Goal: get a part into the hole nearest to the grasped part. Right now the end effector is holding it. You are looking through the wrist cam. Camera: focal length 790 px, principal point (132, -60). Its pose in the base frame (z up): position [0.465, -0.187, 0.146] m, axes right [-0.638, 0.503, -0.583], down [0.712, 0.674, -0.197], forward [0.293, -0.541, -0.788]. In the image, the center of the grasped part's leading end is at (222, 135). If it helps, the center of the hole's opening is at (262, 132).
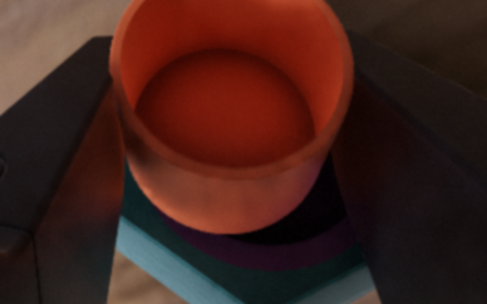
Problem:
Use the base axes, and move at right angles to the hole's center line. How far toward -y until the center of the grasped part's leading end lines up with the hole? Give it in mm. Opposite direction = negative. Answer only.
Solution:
-2.3
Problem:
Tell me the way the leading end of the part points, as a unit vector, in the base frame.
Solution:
[0.61, -0.04, -0.79]
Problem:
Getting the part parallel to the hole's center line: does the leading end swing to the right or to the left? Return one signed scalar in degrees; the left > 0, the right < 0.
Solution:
-1
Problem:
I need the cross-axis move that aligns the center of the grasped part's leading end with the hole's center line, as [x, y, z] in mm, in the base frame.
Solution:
[-4.4, 2.3, -3.4]
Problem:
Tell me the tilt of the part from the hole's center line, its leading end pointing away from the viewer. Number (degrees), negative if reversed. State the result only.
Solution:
2
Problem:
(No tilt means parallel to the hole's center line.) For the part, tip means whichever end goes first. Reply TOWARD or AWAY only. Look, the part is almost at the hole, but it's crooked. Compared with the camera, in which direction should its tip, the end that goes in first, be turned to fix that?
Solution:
TOWARD
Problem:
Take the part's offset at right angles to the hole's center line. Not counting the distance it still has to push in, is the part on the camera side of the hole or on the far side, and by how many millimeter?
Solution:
On the camera side, 1.9 mm.
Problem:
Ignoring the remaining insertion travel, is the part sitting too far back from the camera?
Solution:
No.
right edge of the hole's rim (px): (374, 148)
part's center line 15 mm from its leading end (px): (226, 92)
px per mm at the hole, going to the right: 7.0
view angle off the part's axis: 21°
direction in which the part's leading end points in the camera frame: [0.05, 0.56, 0.82]
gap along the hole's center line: 1.6 mm
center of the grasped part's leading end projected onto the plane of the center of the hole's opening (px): (221, 139)
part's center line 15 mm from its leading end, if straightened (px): (224, 89)
